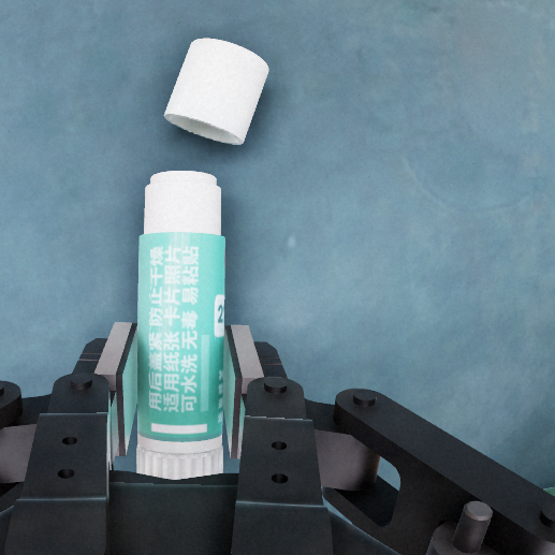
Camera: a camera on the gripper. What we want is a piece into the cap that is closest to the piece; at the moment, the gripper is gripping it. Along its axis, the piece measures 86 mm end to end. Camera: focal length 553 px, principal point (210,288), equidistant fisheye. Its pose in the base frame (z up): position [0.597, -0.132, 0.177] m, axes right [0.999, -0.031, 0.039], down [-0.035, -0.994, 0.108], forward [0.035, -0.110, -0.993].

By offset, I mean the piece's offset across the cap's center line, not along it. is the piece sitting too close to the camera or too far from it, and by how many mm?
too close to the camera, 7.3 mm

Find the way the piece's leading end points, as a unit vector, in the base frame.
[0.05, 0.99, -0.14]

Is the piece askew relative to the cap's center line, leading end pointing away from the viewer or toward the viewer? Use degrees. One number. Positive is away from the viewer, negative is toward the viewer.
9

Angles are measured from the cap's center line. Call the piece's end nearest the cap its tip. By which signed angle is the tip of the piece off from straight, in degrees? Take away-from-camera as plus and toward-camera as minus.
+9°

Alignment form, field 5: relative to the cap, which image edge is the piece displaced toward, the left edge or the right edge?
Left edge

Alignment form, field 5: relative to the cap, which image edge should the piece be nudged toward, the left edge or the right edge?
Right edge

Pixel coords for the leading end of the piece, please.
(183,178)

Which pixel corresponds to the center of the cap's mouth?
(203,129)

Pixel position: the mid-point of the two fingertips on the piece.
(180,364)

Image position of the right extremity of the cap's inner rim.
(237,142)

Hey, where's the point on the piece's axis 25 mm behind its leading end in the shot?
(181,266)

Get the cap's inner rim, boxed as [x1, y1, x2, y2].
[169, 116, 237, 143]

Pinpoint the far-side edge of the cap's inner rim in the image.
(201,135)

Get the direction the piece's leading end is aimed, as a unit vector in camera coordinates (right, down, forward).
[0.01, -1.00, 0.03]

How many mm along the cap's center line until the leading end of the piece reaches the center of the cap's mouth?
16.4 mm

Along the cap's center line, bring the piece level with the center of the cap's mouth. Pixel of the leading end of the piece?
(202,124)

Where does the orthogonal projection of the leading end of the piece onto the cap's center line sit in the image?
(185,181)
